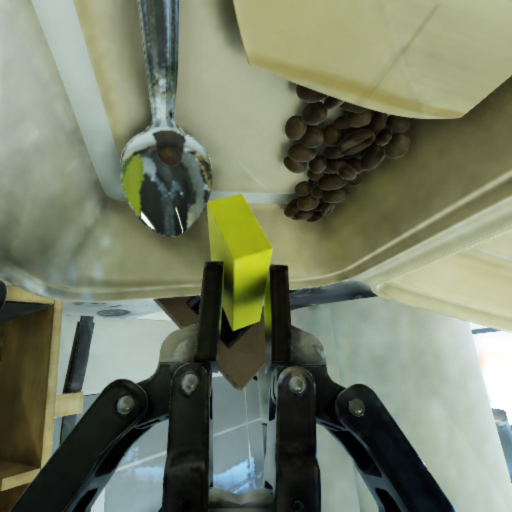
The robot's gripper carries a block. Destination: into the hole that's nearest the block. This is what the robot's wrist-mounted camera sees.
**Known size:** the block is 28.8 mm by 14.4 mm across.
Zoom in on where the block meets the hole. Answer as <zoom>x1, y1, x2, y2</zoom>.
<zoom>120, 150, 340, 370</zoom>
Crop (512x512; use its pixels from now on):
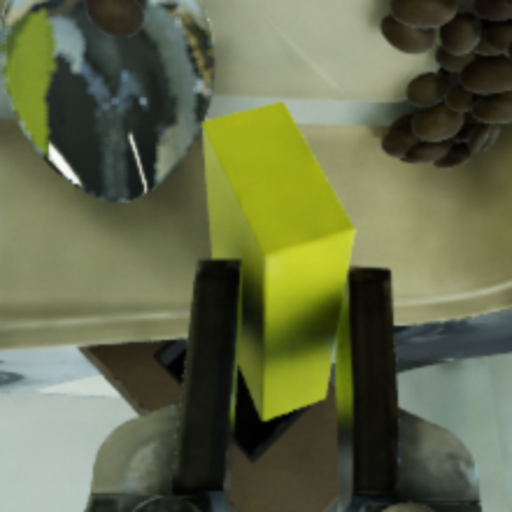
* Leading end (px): (269, 352)
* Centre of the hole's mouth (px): (232, 380)
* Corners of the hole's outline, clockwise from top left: (158, 357), (215, 307), (305, 402), (251, 457)
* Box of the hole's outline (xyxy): [158, 307, 305, 457]
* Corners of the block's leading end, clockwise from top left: (215, 309), (275, 289), (326, 399), (261, 423)
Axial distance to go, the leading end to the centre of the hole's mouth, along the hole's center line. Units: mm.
Can't tell exactly from nearly end-on: roughly 20 to 41 mm. A side view would settle it.
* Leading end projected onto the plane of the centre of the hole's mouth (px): (253, 374)
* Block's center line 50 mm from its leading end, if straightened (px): (313, 291)
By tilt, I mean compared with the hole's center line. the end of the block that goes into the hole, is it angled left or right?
right
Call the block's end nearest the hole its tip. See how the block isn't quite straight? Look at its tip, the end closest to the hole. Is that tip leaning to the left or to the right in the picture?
Right
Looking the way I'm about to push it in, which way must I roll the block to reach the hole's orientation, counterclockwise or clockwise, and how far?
Counterclockwise, 24°.
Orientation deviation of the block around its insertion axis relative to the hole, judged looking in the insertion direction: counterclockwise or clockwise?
clockwise
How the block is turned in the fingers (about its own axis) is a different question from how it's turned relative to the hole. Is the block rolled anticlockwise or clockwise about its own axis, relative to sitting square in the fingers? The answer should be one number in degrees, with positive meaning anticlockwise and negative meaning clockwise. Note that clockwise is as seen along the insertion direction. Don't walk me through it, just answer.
23
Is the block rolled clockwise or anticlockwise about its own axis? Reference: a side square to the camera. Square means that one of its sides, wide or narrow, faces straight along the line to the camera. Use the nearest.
Anticlockwise
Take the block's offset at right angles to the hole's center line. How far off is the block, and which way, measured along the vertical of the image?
1.5 mm toward the top
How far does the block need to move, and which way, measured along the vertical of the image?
1.5 mm toward the bottom
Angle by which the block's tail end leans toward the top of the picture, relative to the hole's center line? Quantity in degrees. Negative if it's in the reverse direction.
17
